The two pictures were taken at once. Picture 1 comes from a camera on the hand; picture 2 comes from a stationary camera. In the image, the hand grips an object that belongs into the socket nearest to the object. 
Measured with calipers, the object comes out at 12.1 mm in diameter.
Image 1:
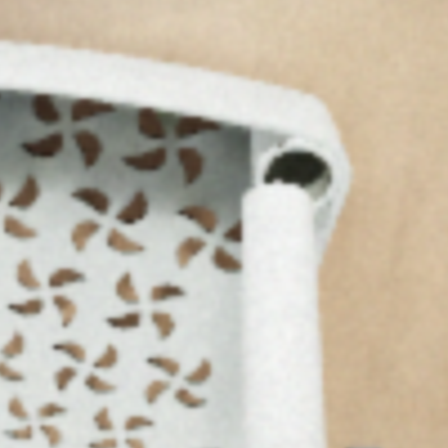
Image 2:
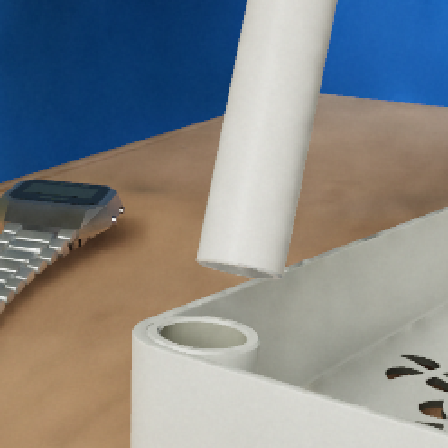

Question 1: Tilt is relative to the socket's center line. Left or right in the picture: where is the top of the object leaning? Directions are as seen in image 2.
Right
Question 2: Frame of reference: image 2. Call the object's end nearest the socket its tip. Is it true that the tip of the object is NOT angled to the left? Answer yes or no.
no
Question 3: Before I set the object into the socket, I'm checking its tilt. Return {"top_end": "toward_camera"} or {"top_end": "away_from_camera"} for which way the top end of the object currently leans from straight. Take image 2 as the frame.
{"top_end": "away_from_camera"}
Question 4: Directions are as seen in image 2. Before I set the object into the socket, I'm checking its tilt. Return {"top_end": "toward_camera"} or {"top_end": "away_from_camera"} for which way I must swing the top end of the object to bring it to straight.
{"top_end": "toward_camera"}
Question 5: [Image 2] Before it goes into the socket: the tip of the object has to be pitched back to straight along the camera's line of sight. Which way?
Away from the lens
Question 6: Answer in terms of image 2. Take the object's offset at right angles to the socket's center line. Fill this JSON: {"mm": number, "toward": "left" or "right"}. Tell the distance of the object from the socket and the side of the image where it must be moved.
{"mm": 4.2, "toward": "left"}
